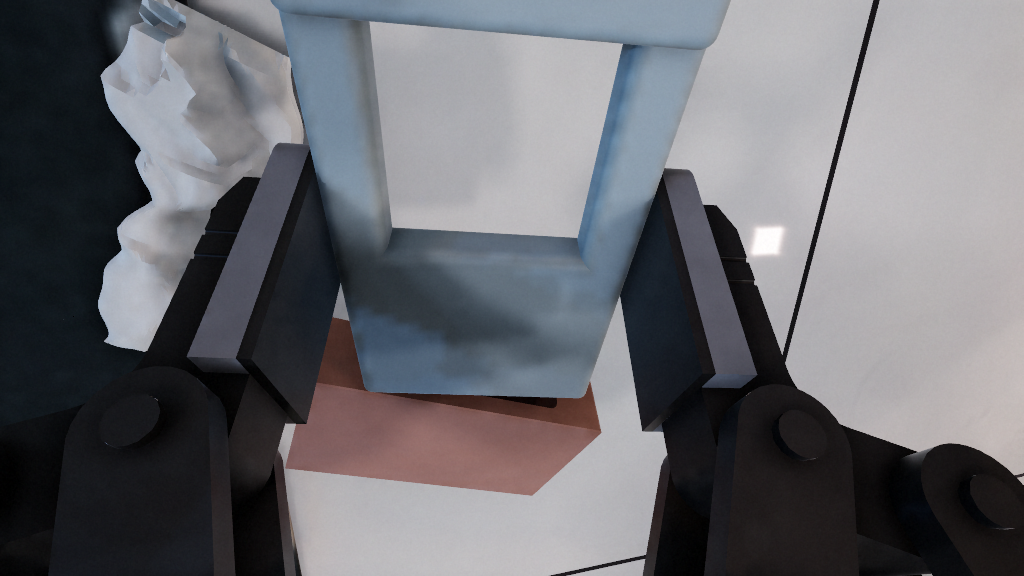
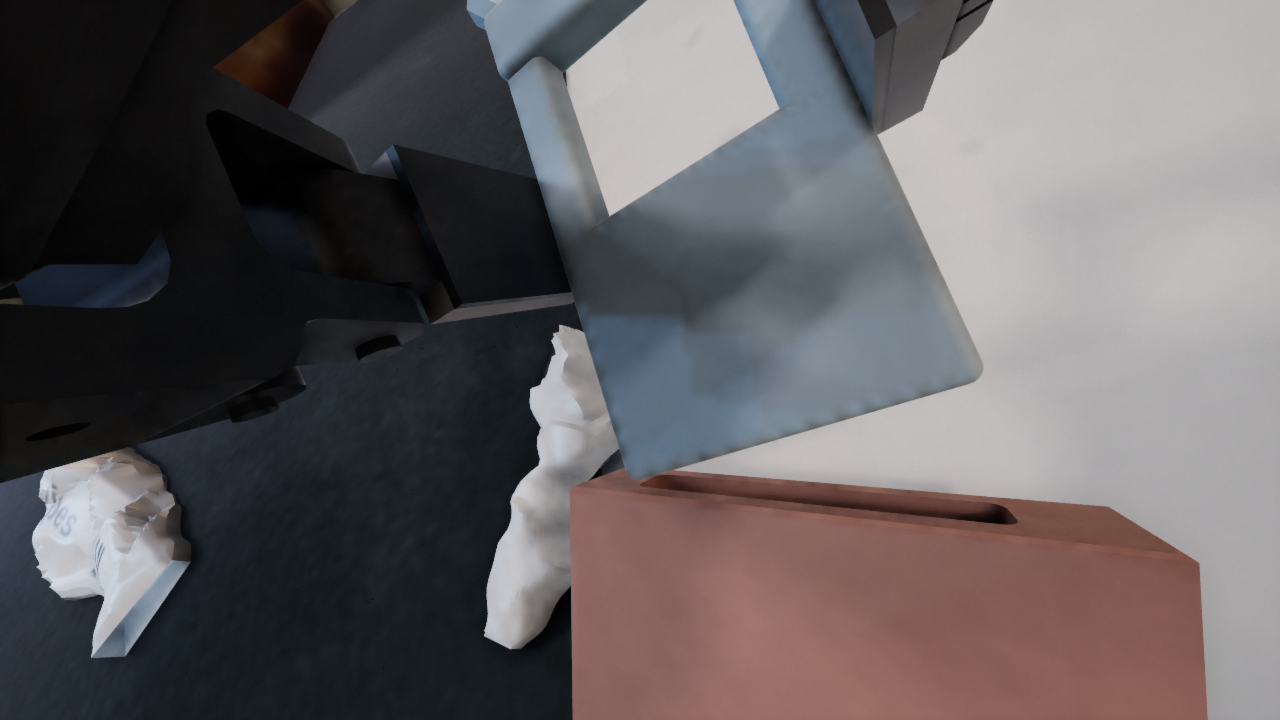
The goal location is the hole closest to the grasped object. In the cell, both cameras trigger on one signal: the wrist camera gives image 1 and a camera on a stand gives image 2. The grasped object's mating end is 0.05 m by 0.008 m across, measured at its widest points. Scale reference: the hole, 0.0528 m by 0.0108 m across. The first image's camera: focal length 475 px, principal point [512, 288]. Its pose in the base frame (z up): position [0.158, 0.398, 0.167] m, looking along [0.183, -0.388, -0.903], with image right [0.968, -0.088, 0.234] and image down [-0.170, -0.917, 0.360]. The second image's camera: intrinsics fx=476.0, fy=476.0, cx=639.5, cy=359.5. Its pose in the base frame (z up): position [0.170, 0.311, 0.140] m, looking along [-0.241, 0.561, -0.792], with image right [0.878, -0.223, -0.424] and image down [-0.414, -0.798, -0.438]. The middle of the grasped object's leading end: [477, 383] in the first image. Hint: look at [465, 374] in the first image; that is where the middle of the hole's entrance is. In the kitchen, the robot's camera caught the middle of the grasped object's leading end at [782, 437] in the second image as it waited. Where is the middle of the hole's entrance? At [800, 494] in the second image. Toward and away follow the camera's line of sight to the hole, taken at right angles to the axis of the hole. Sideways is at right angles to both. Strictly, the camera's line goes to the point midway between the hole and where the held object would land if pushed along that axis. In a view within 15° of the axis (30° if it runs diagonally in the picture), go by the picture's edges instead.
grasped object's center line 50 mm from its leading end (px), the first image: [488, 202]
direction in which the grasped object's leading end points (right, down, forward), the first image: [-0.09, 0.71, 0.70]
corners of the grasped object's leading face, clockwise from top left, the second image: [625, 484], [649, 474], [982, 376], [991, 378]
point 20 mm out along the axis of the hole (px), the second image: [797, 365]
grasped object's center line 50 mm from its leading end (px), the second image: [670, 134]
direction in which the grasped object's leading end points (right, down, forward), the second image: [0.30, 0.94, -0.18]
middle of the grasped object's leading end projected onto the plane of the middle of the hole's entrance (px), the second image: [784, 508]
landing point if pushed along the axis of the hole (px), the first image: [462, 405]

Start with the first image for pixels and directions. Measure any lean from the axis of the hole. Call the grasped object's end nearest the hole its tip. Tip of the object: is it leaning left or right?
Right.

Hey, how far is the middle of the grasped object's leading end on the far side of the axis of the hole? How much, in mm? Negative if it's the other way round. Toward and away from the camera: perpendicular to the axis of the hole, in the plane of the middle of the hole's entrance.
-8.6

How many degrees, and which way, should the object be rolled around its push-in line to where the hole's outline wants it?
3° counterclockwise.

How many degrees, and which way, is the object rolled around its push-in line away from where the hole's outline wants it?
3° clockwise.

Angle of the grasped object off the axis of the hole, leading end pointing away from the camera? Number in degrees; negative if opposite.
9
